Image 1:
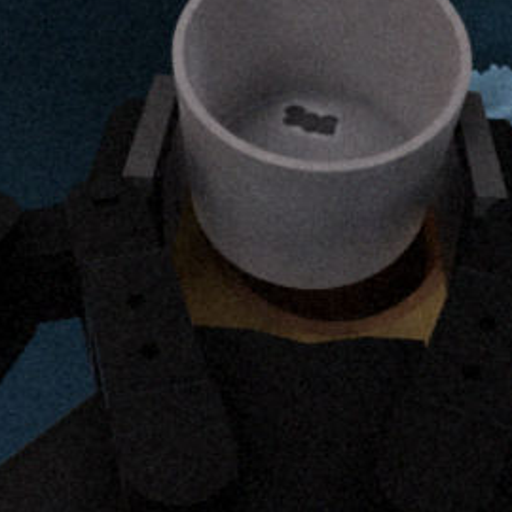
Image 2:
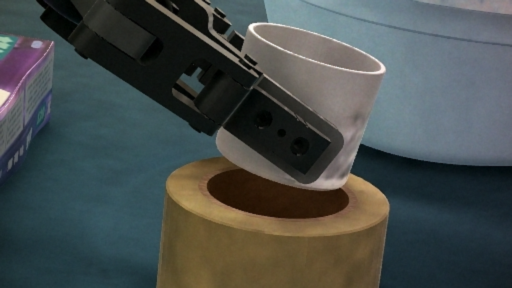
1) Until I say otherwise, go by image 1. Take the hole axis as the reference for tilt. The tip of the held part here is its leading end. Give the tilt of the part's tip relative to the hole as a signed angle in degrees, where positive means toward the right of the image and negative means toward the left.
+3°

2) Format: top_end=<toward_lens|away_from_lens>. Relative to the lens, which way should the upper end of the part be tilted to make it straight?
top_end=toward_lens

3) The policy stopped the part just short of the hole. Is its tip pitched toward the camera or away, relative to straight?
Its tip is pitched toward the camera.

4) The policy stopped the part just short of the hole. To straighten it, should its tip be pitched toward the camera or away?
Its tip should be pitched away from the camera.

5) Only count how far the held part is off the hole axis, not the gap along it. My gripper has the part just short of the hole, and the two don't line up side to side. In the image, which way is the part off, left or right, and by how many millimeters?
Left, 5.4 mm
